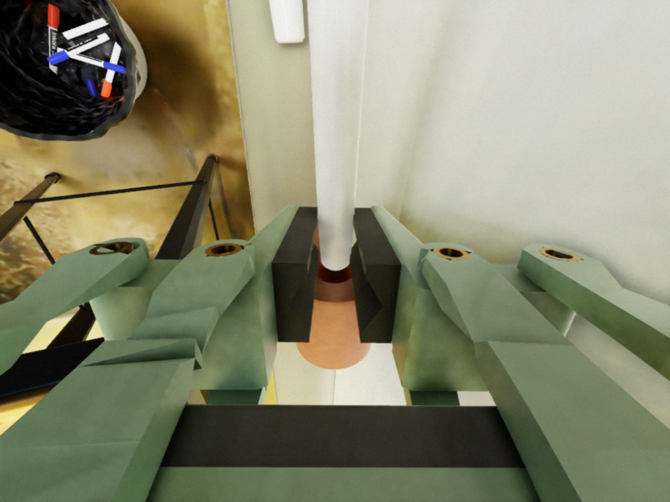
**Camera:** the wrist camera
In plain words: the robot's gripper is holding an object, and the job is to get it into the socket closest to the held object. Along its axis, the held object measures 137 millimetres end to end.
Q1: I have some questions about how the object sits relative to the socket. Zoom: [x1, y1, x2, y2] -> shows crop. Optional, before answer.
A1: [240, 140, 410, 310]
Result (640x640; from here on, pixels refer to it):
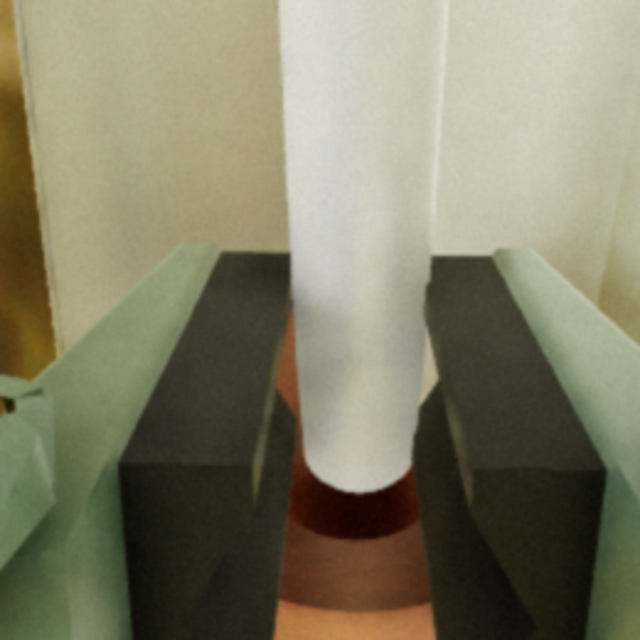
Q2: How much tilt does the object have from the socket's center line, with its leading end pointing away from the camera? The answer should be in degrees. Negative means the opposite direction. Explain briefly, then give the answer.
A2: If it were straight, the object would be seen about 54° from end-on
It's seen about 43° from end-on
Its rear end leans 54 - 43 = 11° towards the camera, so its leading end points away from the camera
Answer: 11
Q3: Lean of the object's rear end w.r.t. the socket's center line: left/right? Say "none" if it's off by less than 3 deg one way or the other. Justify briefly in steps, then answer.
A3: Leading end at (359, 459)
30 mm back along its center line: (361, 229)
If it were straight, that would be at (365, 199)
The difference has a component of 3.0 px left
At about 10.91 px/mm, that's 3.0 / 10.91 = 0.3 mm
Its rear end leans asin(0.3 / 30) = 1° that way, so its leading end points right
Answer: none
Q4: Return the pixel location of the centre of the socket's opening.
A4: (357, 490)
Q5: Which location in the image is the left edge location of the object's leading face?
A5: (304, 458)
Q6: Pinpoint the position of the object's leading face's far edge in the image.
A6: (360, 420)
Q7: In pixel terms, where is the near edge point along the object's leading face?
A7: (358, 500)
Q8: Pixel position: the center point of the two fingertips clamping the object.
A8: (355, 359)
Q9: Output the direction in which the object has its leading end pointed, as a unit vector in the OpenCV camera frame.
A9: [0.00, 0.71, 0.70]
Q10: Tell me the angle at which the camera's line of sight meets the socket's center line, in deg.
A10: 52 deg
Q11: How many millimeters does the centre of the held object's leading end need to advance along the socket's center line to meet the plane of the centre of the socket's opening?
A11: 4.5 mm
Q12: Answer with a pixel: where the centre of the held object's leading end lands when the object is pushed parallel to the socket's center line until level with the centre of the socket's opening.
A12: (358, 491)
